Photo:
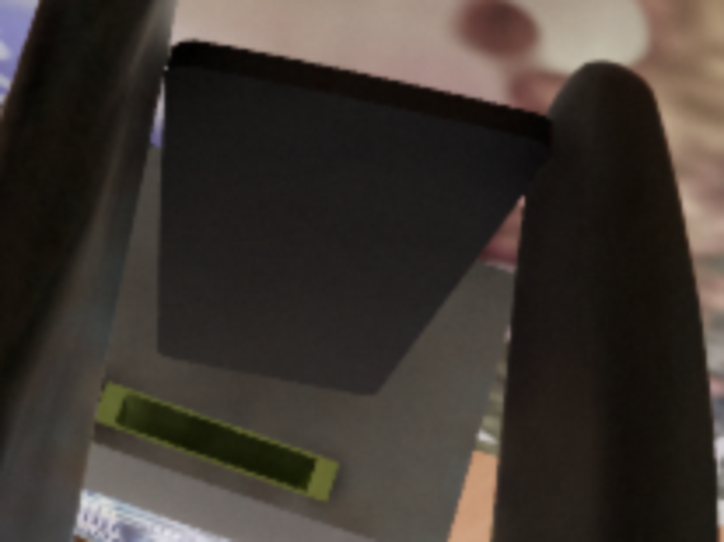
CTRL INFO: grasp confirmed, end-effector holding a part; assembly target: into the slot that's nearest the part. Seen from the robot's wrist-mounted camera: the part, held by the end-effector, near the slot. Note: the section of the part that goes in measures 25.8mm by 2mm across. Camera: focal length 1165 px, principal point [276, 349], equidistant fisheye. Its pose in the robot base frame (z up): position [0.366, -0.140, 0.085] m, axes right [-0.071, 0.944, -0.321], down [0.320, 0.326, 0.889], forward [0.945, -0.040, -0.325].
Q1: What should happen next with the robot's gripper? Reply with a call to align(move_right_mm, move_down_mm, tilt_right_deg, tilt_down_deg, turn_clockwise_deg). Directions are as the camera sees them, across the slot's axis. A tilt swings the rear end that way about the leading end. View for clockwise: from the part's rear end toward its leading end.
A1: align(-4.1, 1.5, 1, -1, 9)
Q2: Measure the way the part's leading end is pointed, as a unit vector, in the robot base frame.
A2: [1.00, -0.04, -0.03]
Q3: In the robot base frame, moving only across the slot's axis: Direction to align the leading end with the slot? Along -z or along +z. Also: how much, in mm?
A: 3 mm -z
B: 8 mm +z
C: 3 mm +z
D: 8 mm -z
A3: C
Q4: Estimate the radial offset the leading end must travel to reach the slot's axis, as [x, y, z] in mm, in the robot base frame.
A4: [-0.2, -3.4, 2.8]
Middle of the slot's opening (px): [216, 441]
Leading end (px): [268, 369]
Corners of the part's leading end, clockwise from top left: [162, 341], [376, 381], [373, 397], [159, 357]
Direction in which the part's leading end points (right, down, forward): [-0.10, 0.28, 0.95]
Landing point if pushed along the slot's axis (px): [245, 431]
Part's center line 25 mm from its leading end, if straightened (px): [296, 294]
